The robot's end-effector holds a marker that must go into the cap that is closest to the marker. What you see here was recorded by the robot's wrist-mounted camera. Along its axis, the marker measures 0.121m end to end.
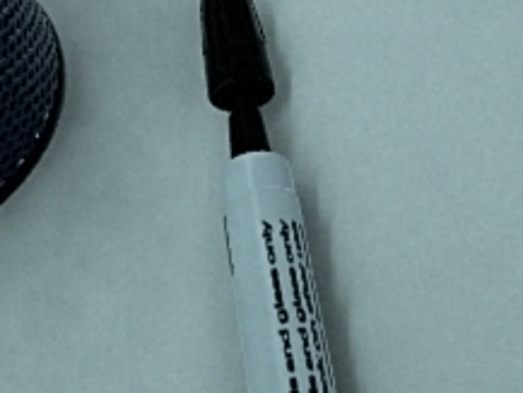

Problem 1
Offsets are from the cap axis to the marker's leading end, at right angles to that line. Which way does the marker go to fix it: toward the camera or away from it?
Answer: Away from the camera, 2 mm.

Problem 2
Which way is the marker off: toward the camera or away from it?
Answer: Toward the camera, 2 mm.

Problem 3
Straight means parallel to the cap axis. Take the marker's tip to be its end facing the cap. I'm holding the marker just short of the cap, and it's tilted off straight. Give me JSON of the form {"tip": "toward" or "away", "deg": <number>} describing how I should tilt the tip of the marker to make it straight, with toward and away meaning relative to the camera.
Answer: {"tip": "toward", "deg": 2}

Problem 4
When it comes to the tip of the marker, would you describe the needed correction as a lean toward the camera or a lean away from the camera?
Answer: Toward

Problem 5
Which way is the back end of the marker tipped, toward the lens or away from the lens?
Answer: Toward the lens
